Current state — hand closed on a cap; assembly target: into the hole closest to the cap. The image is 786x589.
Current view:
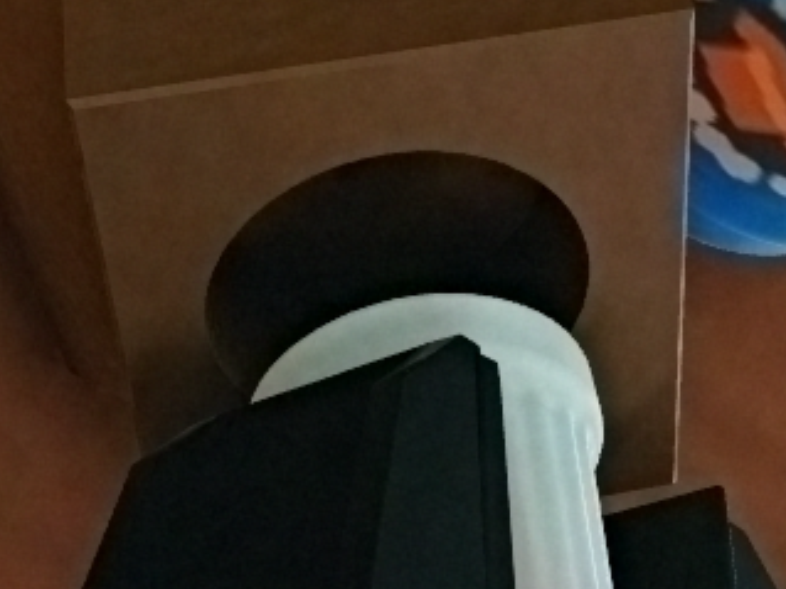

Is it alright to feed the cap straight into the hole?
No. Tilt the cap's back end 4.2° toward the camera, pivoting on its leading end. Shift the cap 6.2 mm toward the camera. Then slide it straight in.
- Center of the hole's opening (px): (399, 299)
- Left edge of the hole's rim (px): (207, 343)
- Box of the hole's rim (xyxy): [205, 151, 589, 432]
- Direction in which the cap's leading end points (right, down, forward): [-0.17, -0.65, 0.74]
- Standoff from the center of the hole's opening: 4.6 mm
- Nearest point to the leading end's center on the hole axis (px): (409, 344)
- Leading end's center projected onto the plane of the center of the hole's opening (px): (409, 355)
